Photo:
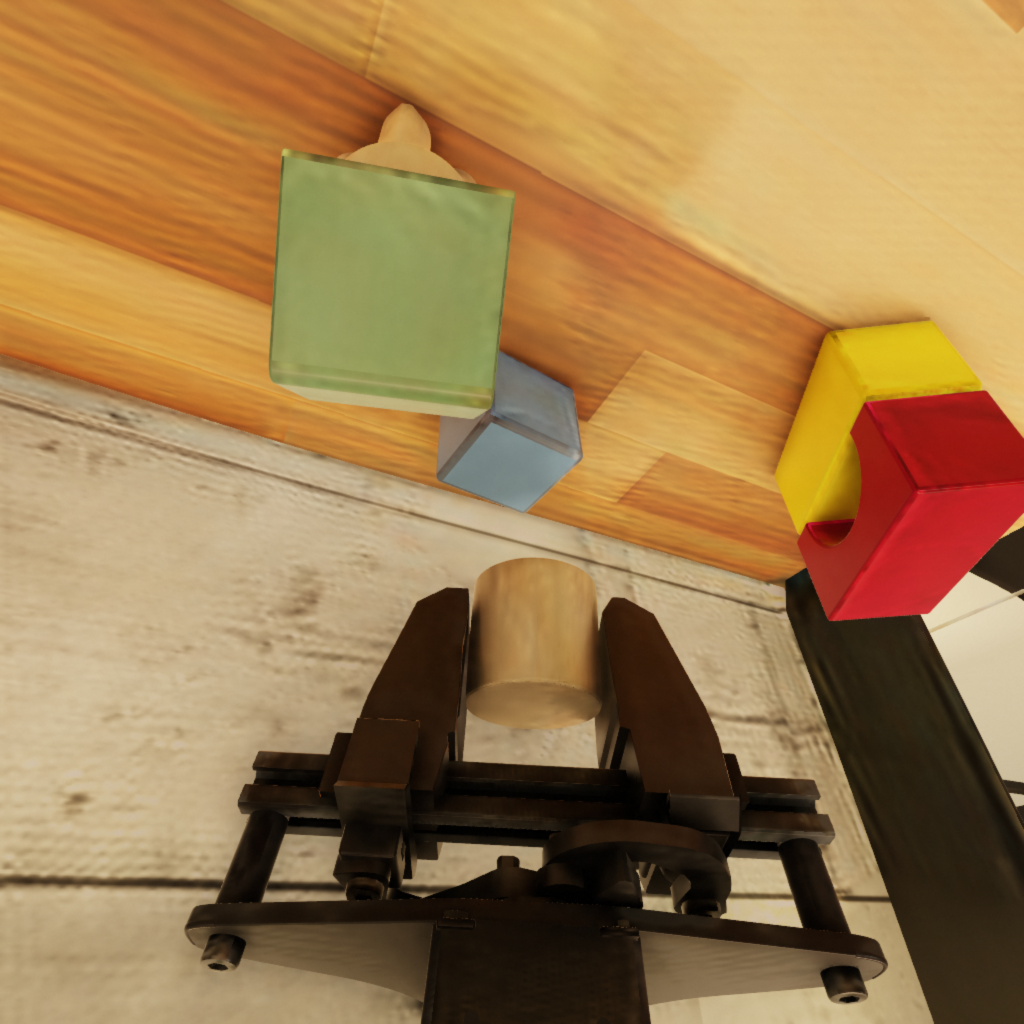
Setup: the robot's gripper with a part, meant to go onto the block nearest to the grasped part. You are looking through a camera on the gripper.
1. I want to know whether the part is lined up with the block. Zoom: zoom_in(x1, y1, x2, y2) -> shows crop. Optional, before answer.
zoom_in(190, 280, 710, 800)
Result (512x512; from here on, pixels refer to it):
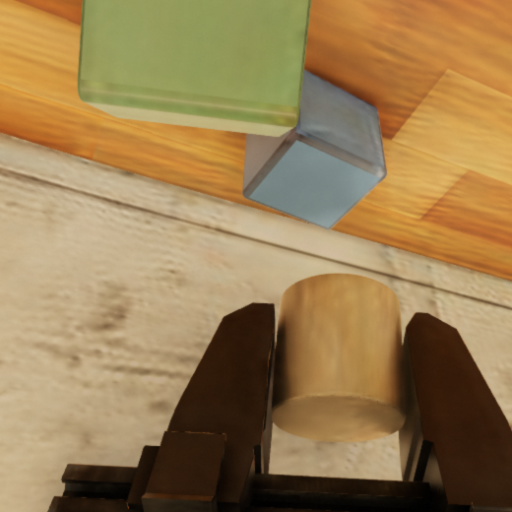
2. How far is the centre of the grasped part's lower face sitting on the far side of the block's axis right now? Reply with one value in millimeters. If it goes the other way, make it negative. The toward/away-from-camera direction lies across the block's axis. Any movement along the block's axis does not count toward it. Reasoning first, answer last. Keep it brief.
Leading end at (339,304), block at (313,187)
Gap along the axis ≈ 34.1 mm
Pushed straight on, it lands at (333,199)
Its miss has a component of 13.3 px away from the camera
Scale that way ≈ 2.4 px/mm
Offset = 13.3 / 2.4 = 5.5 mm
Answer: 5.5
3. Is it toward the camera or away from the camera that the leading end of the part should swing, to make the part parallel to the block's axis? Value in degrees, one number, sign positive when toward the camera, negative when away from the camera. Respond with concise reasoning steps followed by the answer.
Leading end at (339,304)
20 mm back along its center line: (338,382)
If it were straight, that would be at (344,382)
The difference has a component of 0.2 px away from the camera
At about 1.83 px/mm, that's 0.2 / 1.83 = 0.1 mm
Its tail end leans asin(0.1 / 20) = 0° that way
Answer: 0
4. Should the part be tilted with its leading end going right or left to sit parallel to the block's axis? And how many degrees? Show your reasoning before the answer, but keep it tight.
Leading end at (339,304)
20 mm back along its center line: (338,382)
If it were straight, that would be at (344,382)
The difference has a component of 6.3 px left
At about 4.47 px/mm, that's 6.3 / 4.47 = 1.4 mm
Its tail end leans asin(1.4 / 20) = 4° that way, so its leading end points right
Answer: left, 4°
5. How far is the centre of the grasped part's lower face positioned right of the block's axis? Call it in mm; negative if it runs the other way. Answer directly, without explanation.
5.2
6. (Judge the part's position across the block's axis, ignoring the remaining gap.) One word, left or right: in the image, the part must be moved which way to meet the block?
left
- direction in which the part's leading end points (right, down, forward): [0.04, -0.79, 0.61]
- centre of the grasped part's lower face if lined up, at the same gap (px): (317,293)
